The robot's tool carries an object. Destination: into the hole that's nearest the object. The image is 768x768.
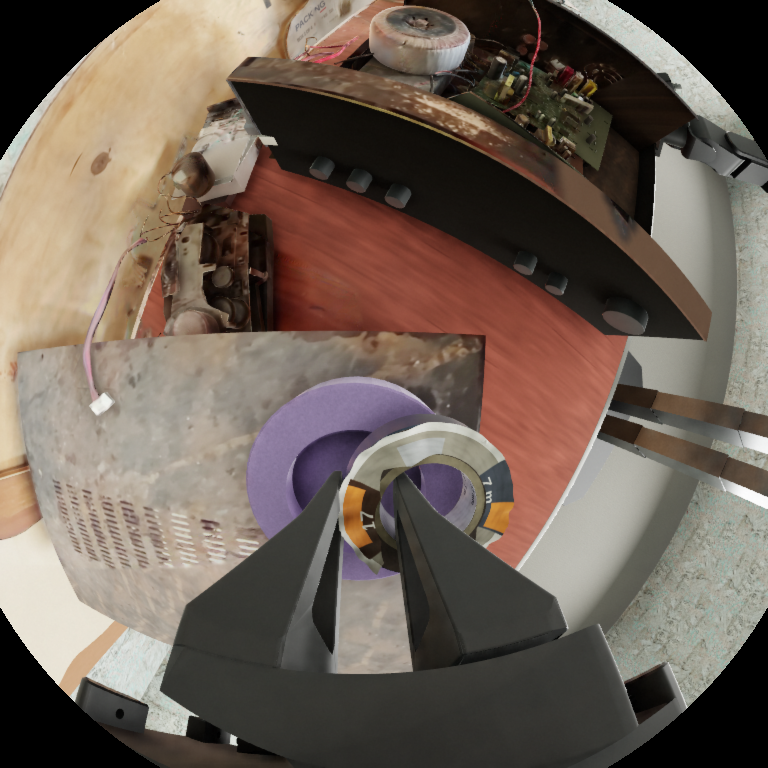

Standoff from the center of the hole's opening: 12.6 mm
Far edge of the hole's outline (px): (365,552)
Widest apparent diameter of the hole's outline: 140 px
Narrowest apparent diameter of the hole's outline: 122 px
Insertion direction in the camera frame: [-0.05, -0.11, 0.99]
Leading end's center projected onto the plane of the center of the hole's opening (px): (416,476)
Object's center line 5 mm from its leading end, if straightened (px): (423,493)

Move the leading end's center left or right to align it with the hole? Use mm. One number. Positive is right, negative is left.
-27.8
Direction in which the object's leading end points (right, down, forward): [-0.04, -0.09, 1.00]
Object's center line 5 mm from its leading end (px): (423,493)
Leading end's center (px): (421,488)
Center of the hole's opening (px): (355,497)

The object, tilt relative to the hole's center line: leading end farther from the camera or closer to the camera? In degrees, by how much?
Farther, 1°
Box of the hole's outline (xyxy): [285, 429, 425, 553]
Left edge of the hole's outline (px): (287,503)

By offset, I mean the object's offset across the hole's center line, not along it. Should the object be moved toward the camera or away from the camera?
away from the camera
